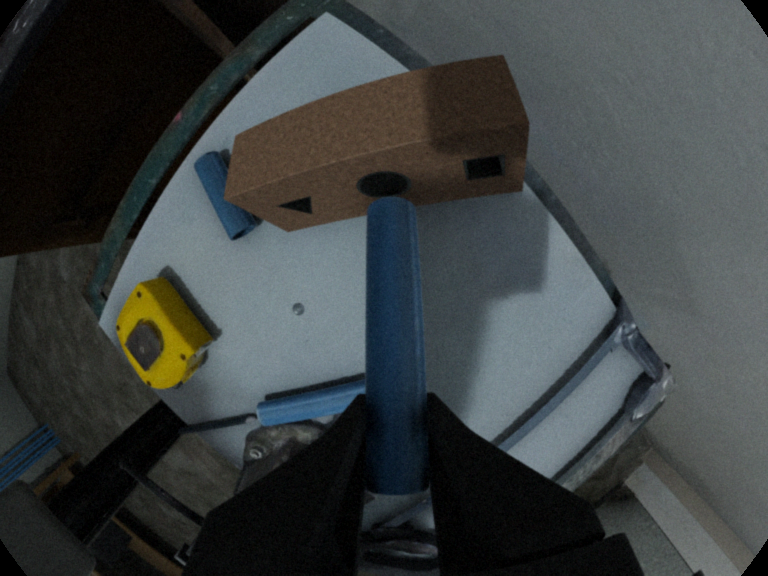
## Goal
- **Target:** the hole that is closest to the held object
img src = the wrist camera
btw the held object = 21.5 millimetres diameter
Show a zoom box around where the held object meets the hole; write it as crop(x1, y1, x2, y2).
crop(300, 140, 550, 390)
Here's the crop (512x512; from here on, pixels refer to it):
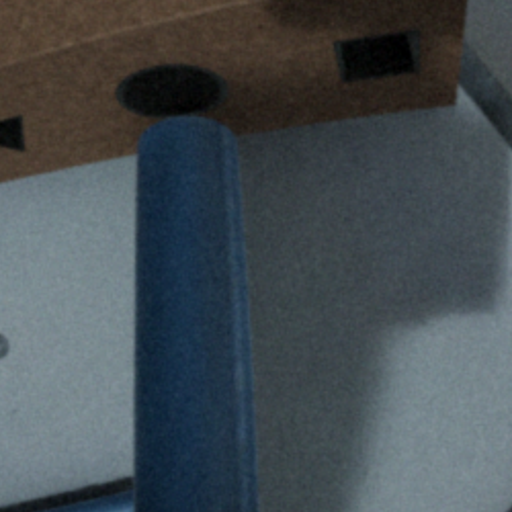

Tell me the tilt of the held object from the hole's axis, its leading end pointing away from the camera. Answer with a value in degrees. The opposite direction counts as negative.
12

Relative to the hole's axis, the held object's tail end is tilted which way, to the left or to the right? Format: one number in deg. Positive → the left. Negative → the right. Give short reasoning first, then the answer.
Leading end at [187, 146]
50 mm back along its center line: [193, 372]
If it were straight, that would be at [199, 381]
The difference has a component of 5.6 px to the left
At about 5.28 px/mm, that's 5.6 / 5.28 = 1.1 mm
Its tail end leans asin(1.1 / 50) = 1° that way, so its leading end points to the right
Answer: 1
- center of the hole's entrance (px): [172, 93]
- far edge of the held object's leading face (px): [188, 174]
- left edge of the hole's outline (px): [122, 96]
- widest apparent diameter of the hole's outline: 99 px
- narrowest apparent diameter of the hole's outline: 47 px
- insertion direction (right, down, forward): [-0.04, -0.98, 0.18]
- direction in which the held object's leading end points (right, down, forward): [-0.01, -0.92, 0.38]
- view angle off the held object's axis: 54 degrees
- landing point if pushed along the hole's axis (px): [183, 88]
